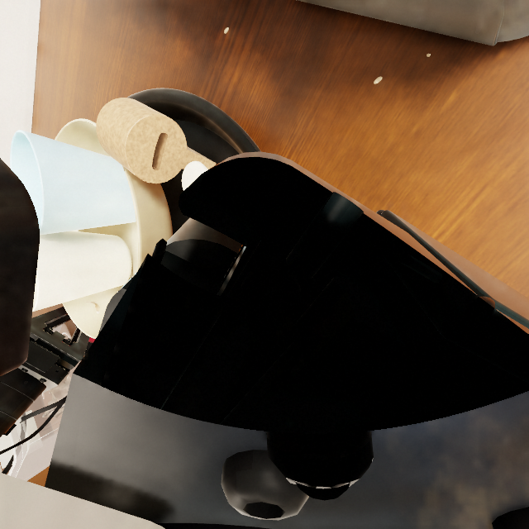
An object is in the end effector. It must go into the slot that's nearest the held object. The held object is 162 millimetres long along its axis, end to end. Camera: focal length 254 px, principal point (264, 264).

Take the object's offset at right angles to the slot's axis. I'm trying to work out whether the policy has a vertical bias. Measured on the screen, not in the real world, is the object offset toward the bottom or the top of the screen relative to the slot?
Bottom
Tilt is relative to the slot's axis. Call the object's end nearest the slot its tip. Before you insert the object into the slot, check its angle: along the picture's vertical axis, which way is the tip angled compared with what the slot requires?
Up
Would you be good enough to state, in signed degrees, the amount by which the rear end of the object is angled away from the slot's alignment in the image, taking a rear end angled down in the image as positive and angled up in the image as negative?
+8°
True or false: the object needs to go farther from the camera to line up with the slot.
False
